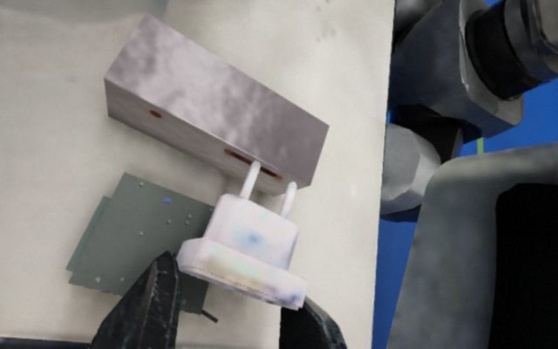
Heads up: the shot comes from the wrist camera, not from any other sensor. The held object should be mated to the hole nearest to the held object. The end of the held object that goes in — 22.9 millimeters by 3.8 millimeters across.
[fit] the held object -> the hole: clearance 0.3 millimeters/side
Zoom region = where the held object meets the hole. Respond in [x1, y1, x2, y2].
[180, 139, 390, 349]
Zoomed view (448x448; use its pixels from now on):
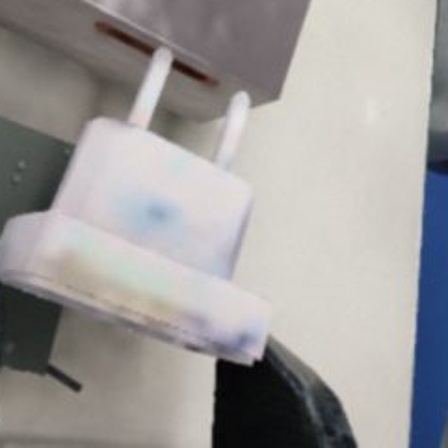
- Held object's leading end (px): [205, 72]
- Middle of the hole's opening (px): [157, 55]
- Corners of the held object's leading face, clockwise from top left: [153, 47], [161, 42], [255, 95], [245, 99]
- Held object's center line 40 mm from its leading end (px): [136, 271]
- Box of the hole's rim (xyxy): [107, 29, 206, 80]
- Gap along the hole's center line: 2.0 mm
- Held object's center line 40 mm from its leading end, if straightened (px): [131, 270]
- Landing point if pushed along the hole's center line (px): [208, 63]
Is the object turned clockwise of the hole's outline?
Yes.
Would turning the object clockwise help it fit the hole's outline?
No.
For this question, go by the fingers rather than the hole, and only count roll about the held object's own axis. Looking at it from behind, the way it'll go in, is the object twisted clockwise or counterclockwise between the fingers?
clockwise
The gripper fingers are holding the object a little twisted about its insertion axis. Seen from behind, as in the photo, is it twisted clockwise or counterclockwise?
Clockwise
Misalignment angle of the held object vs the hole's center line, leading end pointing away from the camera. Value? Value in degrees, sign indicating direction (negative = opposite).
4
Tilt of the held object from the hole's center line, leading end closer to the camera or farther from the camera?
Farther
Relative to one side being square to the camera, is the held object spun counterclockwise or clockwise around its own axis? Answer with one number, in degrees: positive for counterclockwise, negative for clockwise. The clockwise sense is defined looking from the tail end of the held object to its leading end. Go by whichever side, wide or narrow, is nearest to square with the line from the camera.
-24
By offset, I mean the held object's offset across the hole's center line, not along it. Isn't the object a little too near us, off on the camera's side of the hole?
Yes
